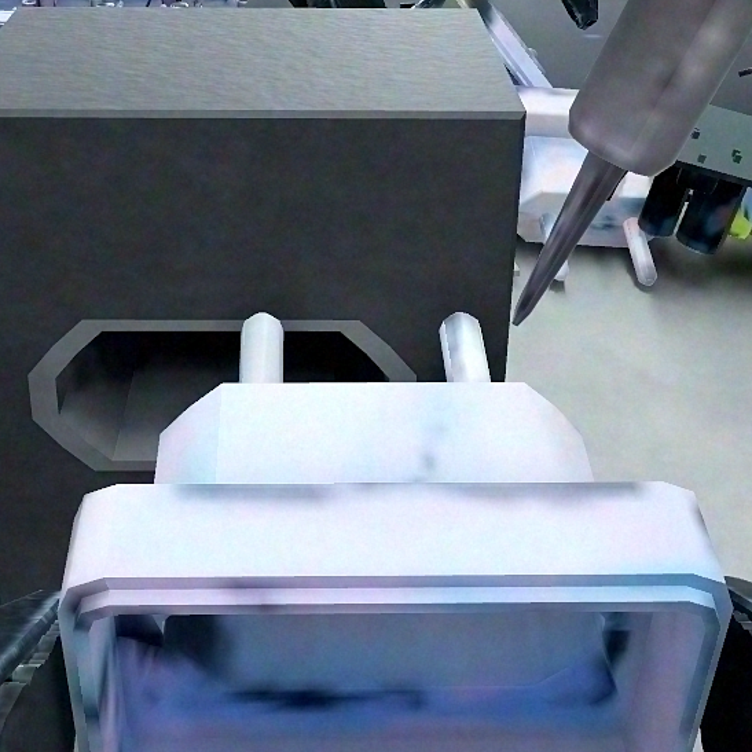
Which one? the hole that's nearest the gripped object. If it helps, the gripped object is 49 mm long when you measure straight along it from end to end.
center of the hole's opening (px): (223, 397)
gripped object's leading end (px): (360, 320)
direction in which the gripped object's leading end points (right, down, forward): [-0.02, -0.61, 0.79]
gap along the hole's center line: 0.0136 m
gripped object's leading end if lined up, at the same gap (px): (216, 462)
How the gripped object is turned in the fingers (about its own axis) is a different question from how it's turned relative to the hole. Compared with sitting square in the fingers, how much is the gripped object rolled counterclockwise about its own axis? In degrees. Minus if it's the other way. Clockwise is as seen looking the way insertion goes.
2
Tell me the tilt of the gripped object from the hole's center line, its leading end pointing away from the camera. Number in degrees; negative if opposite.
-10
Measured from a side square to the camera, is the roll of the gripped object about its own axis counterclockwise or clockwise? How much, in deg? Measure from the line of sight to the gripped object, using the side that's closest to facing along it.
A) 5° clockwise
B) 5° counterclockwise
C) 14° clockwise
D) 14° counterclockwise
A
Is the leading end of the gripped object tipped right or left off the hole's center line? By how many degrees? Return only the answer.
1° left
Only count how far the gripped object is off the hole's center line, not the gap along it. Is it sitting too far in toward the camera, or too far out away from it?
Too far in toward the camera
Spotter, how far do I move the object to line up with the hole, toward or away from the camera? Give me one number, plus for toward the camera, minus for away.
-16.4 mm
